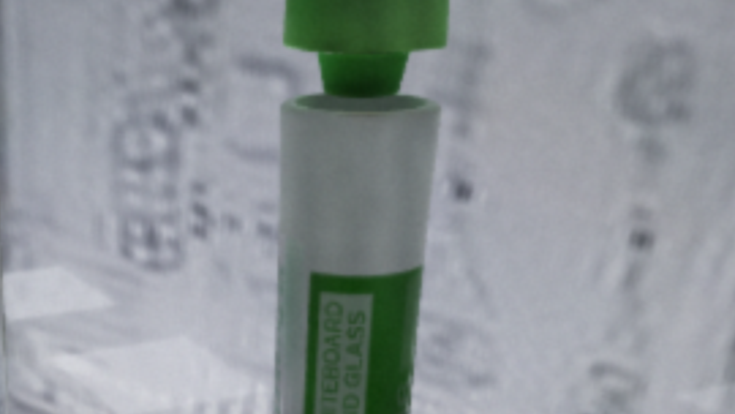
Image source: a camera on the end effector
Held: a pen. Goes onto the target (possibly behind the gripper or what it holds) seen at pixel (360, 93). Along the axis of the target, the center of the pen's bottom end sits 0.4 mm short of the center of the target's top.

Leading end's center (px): (360,101)
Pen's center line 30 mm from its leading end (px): (344,348)
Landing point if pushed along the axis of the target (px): (360,97)
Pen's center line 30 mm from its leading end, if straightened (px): (345,347)
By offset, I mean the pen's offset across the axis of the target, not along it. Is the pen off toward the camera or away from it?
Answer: toward
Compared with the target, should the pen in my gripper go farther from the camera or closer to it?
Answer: It should go farther from the camera.
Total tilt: 0°
